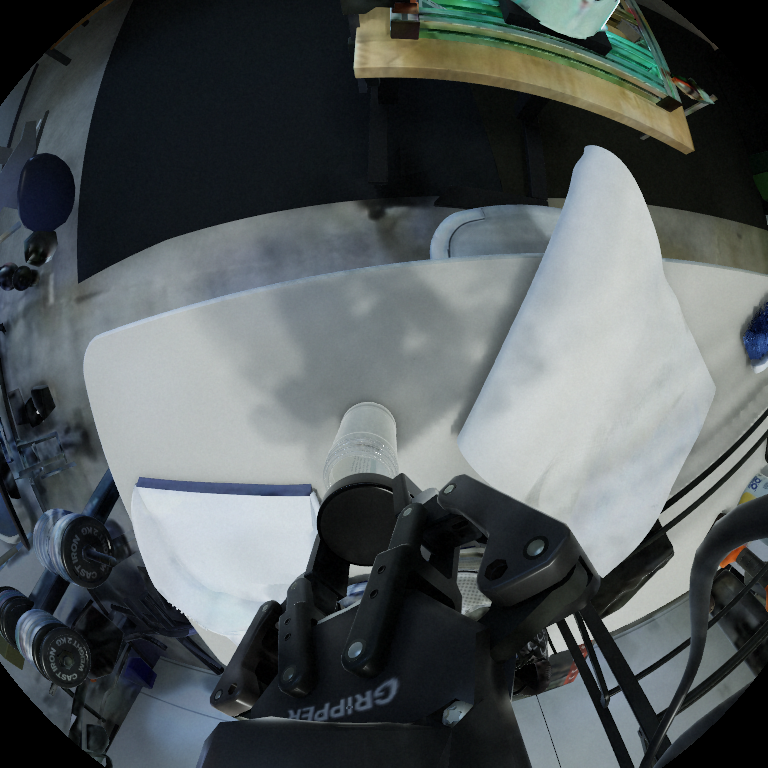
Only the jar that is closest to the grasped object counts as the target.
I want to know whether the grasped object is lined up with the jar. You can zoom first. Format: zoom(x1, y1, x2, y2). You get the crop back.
zoom(290, 420, 460, 590)
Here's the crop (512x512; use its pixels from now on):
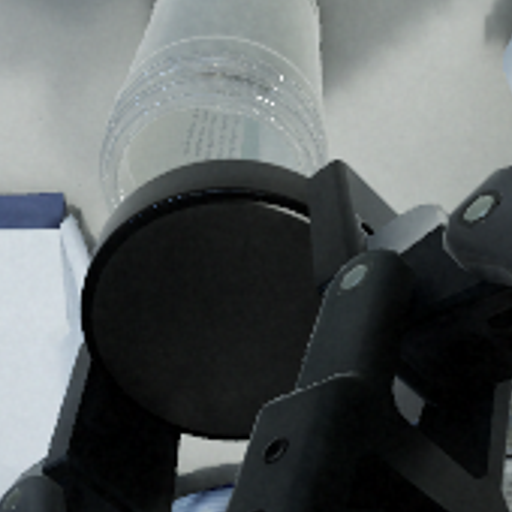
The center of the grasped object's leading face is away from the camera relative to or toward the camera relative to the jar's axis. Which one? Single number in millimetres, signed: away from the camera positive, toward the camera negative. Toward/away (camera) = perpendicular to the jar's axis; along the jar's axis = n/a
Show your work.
Leading end at x=233, y=288, jar at x=208, y=193
Gap along the axis ≈ 27.7 mm
Pushed straight on, it lands at x=241, y=209
Its miss has a component of 11.6 px away from the camera
Scale that way ≈ 4.32 px/mm
Offset = 11.6 / 4.32 = 2.7 mm
=> +2.7
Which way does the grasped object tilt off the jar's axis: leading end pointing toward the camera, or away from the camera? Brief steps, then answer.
Leading end at x=233, y=288
10 mm back along its center line: x=232, y=317
If it were straight, that would be at x=230, y=322
The difference has a component of 4.7 px toward the camera
At about 4.73 px/mm, that's 4.7 / 4.73 = 1.0 mm
Its rear end leans asin(1.0 / 10) = 6° that way, so its leading end points away from the camera
=> Away
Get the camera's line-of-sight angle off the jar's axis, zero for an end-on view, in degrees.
30
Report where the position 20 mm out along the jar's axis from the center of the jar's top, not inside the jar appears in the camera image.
x=200, y=247
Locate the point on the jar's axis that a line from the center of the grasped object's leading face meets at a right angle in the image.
x=196, y=271
